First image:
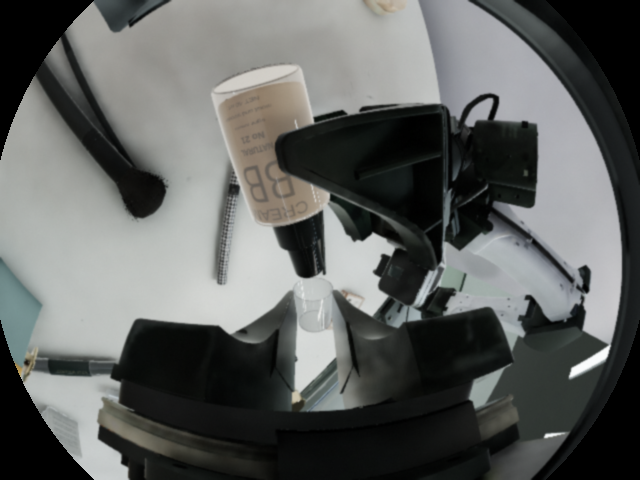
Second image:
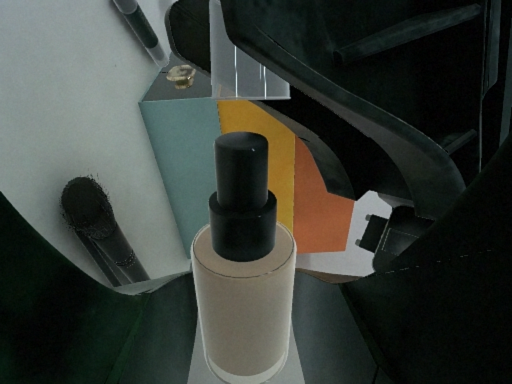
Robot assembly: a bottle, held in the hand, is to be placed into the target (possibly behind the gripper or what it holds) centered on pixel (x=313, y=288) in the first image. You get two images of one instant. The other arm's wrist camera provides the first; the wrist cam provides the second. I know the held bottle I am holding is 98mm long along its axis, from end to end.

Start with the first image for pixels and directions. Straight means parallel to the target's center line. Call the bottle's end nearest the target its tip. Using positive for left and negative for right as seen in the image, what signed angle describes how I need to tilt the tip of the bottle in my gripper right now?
11.1°

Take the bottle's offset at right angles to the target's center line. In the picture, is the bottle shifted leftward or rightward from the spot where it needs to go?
It's shifted leftward.

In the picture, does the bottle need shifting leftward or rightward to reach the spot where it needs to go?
It needs shifting rightward.

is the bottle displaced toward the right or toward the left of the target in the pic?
toward the left

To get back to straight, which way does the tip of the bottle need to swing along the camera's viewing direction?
Toward the camera

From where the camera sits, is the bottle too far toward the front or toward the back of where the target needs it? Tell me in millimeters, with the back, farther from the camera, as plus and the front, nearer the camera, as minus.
+2.9 mm
